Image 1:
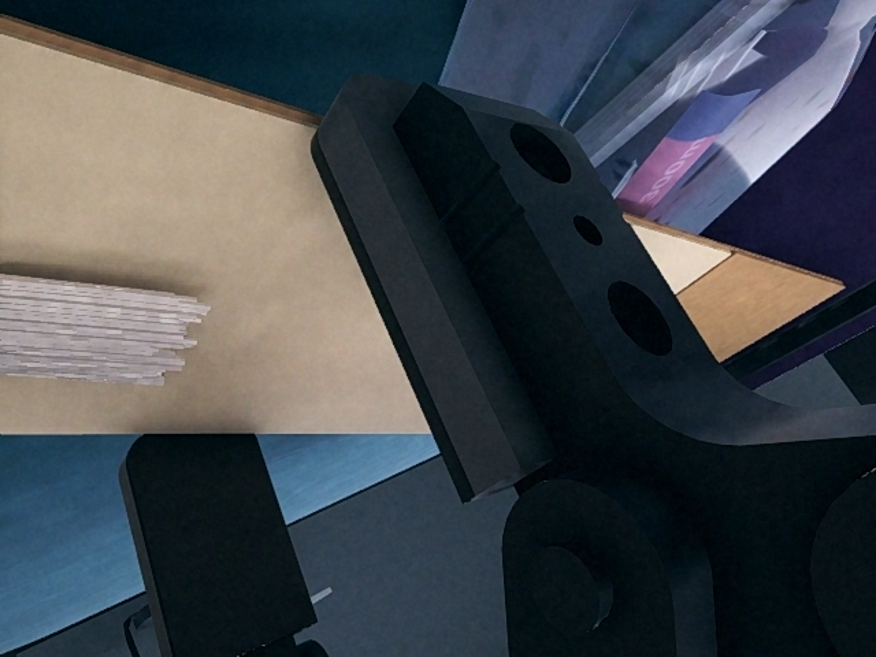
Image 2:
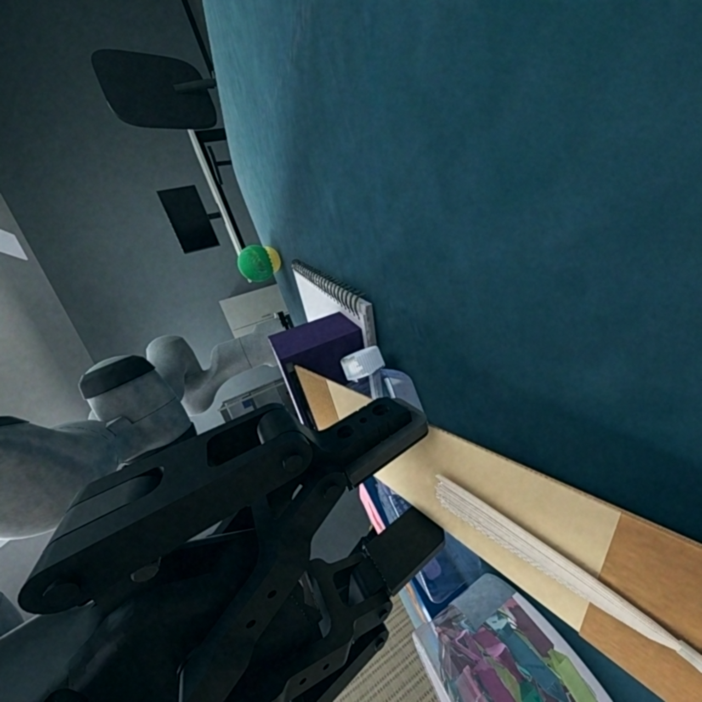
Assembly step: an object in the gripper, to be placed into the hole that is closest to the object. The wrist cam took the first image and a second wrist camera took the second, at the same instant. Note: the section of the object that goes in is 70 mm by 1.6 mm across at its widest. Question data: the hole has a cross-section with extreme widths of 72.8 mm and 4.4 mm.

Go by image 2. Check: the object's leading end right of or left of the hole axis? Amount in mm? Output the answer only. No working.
right, 4.5 mm
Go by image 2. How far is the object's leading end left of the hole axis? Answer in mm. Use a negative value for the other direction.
-4.5
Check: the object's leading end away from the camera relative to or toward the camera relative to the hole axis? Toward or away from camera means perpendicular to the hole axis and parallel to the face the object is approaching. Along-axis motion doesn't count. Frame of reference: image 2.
toward
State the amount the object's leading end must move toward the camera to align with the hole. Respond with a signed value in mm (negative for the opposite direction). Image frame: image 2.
-8.9
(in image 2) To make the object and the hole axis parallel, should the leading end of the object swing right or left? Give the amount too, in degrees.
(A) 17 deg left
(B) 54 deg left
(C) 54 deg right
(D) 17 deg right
D
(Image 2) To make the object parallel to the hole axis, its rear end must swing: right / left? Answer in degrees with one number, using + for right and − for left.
-17
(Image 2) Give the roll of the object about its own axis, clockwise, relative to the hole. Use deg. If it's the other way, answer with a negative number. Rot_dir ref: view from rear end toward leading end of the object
1
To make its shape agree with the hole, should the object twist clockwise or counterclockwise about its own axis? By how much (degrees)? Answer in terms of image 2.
counterclockwise, 1 deg
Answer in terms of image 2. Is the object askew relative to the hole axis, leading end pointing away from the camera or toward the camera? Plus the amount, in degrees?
away, 8 deg
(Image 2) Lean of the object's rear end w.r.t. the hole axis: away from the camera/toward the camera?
toward
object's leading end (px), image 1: (703, 369)
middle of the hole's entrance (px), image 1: (757, 358)
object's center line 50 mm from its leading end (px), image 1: (559, 352)
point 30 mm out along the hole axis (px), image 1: (730, 371)
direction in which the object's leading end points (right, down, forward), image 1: [0.79, 0.10, 0.61]
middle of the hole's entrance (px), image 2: (303, 404)
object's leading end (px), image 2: (308, 402)
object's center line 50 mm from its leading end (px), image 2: (348, 428)
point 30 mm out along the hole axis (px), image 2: (315, 428)
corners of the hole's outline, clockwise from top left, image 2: (288, 372), (294, 370), (315, 431), (311, 433)
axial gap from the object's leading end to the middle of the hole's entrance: 10.3 mm
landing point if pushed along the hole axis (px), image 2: (305, 395)
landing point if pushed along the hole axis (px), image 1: (714, 365)
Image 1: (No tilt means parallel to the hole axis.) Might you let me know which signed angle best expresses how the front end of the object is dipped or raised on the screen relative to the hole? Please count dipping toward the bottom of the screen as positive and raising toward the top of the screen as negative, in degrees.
+8°
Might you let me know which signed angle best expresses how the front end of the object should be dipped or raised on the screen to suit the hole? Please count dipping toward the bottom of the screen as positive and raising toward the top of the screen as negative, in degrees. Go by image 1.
-8°
